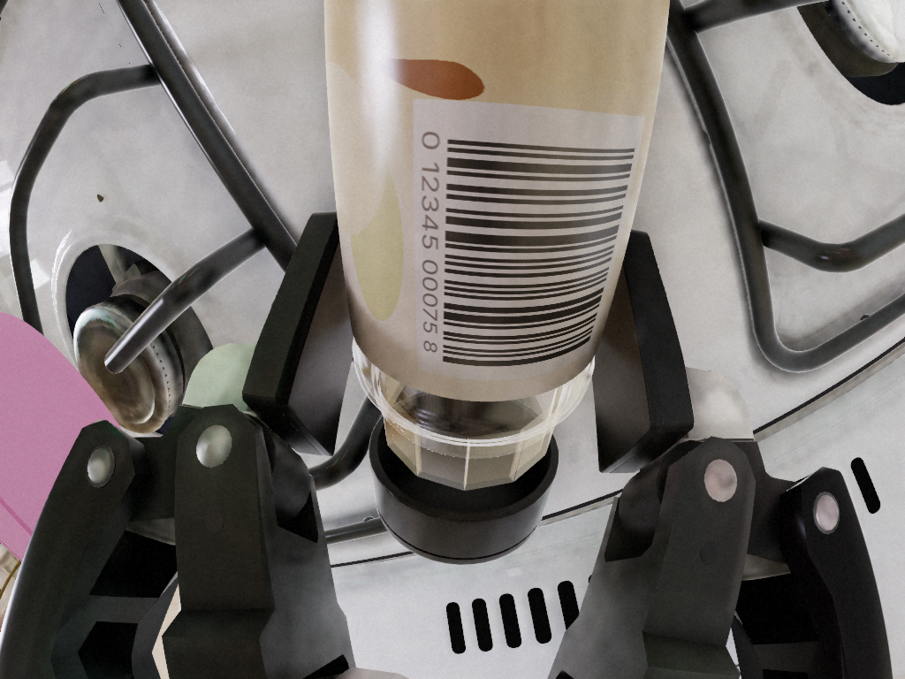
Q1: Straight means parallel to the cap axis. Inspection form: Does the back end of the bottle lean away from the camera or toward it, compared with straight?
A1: The back end leans 9° toward the camera.
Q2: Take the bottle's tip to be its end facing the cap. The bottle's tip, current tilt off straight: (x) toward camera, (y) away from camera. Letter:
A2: y
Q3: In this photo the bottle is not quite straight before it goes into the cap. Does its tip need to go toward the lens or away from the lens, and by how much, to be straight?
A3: Toward the lens, 9°
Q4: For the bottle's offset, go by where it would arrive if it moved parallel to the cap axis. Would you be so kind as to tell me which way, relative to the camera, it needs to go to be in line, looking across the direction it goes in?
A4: Toward the camera
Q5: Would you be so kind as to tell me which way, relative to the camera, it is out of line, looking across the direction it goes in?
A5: Away from the camera
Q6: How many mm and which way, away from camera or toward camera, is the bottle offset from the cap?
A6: 1.9 mm away from the camera.
